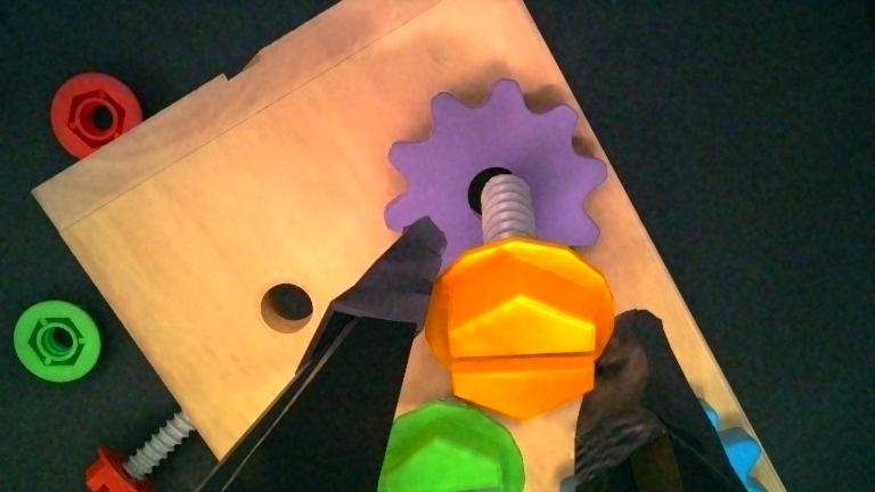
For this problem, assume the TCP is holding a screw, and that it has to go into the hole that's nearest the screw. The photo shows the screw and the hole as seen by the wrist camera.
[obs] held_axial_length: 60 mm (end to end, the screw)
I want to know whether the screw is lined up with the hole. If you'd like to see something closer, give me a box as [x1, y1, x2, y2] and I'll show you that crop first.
[400, 140, 600, 340]
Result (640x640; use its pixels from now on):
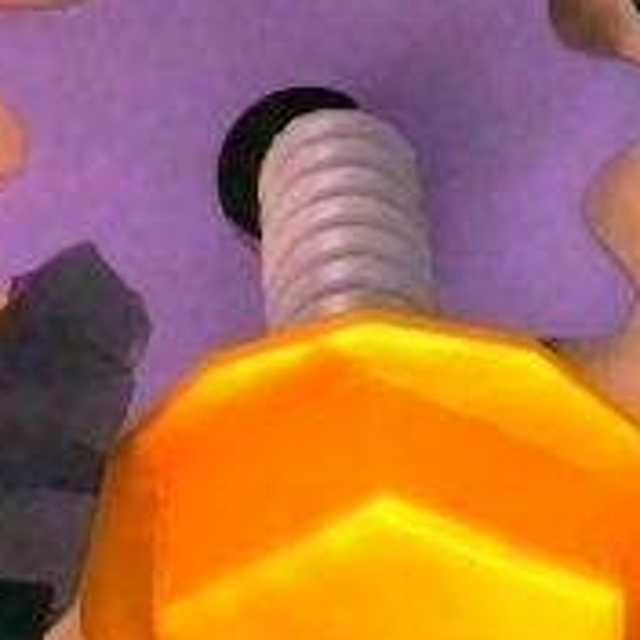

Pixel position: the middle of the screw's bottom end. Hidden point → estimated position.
(339, 172)

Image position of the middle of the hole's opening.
(307, 176)

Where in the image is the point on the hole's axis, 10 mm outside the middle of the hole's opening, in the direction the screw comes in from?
(322, 195)

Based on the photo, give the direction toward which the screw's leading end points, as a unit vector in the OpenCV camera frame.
[0.03, -0.54, 0.84]

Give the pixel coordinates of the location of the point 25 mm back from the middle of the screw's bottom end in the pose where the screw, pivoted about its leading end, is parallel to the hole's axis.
(387, 224)

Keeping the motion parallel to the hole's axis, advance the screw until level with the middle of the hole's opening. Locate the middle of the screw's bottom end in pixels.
(331, 164)

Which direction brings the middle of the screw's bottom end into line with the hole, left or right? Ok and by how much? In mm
1.8 mm left

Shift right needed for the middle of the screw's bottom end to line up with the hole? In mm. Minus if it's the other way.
-1.8

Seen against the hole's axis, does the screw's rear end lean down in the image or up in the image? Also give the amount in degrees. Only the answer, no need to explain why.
21.2° down

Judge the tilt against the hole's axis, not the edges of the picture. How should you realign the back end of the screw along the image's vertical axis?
Tilt it up

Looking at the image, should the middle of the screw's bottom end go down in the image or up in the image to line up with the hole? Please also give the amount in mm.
0.9 mm down

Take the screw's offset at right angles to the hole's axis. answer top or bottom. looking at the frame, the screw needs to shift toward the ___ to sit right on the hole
bottom

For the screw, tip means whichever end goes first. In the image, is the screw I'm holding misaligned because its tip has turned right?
Yes

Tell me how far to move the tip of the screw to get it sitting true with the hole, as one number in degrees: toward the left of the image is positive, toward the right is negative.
3.3°

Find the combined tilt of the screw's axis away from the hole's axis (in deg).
21.5
